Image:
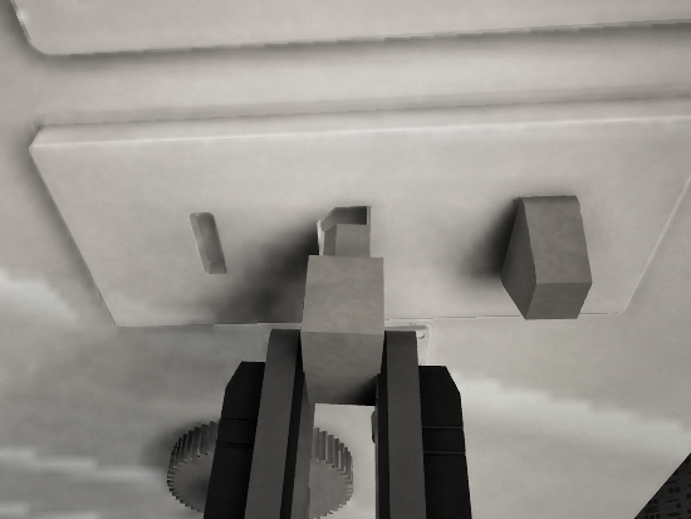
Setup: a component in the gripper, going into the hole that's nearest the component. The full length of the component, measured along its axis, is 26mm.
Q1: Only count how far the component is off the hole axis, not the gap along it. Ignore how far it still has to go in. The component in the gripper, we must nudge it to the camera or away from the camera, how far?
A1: Away from the camera, 2.2 mm.
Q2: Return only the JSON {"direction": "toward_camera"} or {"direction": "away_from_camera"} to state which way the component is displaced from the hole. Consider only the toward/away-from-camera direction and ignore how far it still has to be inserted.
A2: {"direction": "toward_camera"}
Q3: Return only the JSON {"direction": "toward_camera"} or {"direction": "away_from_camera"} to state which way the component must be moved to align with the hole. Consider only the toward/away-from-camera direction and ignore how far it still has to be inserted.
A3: {"direction": "away_from_camera"}
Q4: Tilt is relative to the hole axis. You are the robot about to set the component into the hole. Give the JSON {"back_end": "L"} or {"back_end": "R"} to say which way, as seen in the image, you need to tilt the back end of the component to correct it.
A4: {"back_end": "R"}
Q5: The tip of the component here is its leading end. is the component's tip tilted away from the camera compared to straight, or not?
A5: no
